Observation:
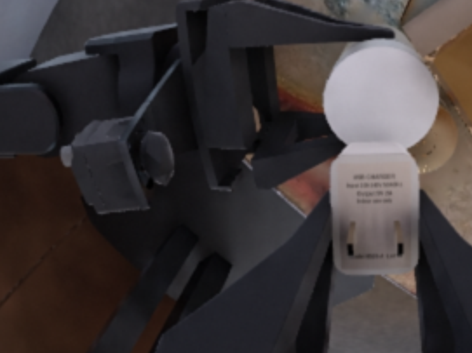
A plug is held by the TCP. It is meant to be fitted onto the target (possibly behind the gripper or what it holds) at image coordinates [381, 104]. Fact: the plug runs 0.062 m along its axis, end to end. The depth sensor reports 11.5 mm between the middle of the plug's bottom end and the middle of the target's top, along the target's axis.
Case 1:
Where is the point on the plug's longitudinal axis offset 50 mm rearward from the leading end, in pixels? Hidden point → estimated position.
(375, 220)
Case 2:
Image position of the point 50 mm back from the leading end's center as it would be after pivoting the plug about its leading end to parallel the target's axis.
(374, 271)
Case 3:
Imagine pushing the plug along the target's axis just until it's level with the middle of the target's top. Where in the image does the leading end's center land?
(374, 171)
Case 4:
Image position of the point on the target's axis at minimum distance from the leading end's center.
(381, 114)
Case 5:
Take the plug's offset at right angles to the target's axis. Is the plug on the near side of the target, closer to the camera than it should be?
No
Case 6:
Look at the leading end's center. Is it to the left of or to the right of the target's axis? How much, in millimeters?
left, 3 mm
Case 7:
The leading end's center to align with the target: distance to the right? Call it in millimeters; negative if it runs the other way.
3
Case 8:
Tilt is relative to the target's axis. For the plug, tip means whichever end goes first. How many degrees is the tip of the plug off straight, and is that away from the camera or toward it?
22°, away from the camera
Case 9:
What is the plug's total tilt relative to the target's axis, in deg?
22°
